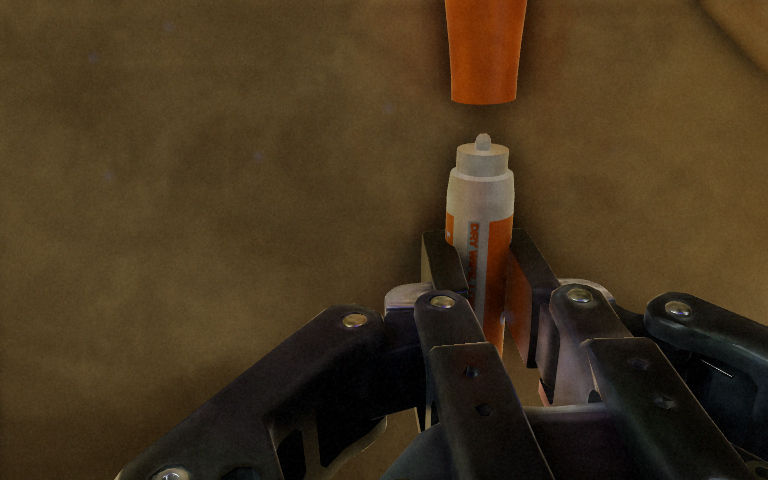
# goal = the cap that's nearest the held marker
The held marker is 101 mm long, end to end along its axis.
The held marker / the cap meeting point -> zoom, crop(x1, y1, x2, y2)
crop(360, 70, 580, 290)
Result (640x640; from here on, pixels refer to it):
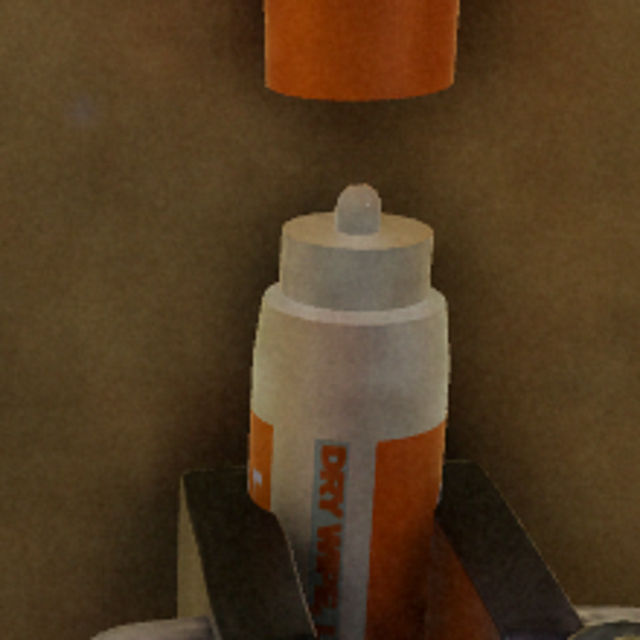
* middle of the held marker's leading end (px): [360, 184]
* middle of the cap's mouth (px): [359, 81]
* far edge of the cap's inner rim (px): [359, 65]
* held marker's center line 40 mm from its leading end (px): [336, 608]
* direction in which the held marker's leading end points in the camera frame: [-0.01, -0.92, -0.40]
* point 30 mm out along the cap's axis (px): [351, 417]
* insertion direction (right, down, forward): [-0.04, -0.91, -0.40]
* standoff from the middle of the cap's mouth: 8.3 mm
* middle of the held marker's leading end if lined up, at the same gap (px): [356, 179]
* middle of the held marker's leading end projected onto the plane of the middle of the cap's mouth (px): [362, 85]
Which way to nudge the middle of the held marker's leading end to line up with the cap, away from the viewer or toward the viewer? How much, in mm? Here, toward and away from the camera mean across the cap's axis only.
away, 1.6 mm
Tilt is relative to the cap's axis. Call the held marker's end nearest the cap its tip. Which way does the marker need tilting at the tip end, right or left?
Left
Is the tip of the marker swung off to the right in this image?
Yes.
